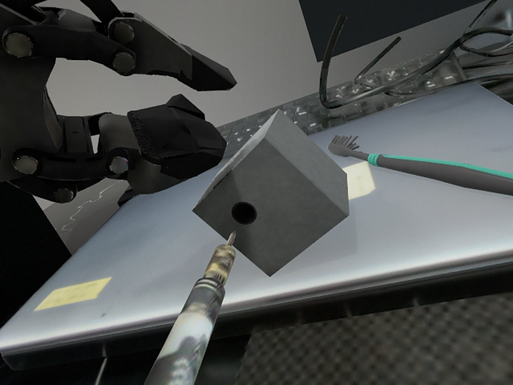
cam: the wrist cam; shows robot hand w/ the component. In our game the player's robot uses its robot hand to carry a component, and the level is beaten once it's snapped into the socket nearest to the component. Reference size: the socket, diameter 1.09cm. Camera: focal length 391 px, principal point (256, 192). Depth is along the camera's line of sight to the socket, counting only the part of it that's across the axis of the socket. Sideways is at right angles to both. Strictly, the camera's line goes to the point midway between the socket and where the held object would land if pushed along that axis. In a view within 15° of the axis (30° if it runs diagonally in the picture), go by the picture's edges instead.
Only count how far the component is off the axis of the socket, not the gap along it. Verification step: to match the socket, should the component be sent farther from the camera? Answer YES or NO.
NO
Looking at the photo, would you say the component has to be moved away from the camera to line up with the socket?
No
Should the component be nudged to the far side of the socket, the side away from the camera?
No
